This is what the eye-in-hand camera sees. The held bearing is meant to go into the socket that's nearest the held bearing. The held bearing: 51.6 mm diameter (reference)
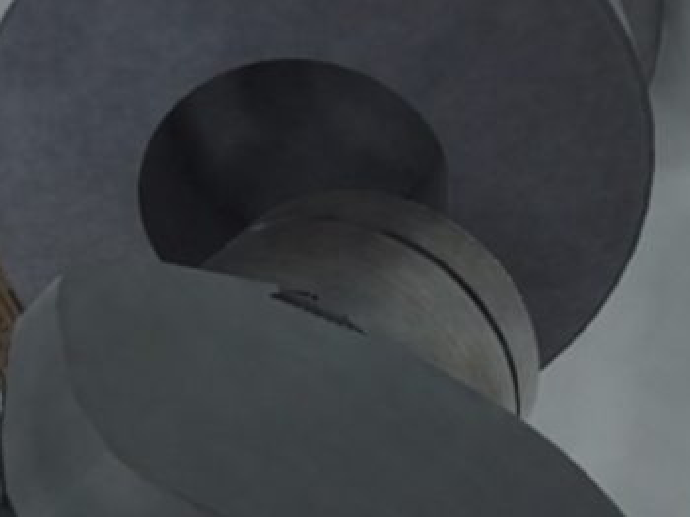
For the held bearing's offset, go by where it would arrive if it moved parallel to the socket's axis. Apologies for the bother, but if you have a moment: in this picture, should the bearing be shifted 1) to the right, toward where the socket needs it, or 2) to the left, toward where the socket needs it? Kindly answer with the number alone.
2

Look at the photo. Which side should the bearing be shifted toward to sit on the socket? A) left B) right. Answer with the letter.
A

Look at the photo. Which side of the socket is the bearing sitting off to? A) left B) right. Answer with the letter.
B

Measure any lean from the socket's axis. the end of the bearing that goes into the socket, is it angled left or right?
right

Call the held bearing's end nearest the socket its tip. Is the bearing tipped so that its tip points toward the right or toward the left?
Its tip points toward the right.

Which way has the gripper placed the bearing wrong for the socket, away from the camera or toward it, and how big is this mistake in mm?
Away from the camera, 5.1 mm.

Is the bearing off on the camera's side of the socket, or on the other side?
the other side

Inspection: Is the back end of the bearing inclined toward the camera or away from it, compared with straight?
The back end is inclined 9° toward the camera.
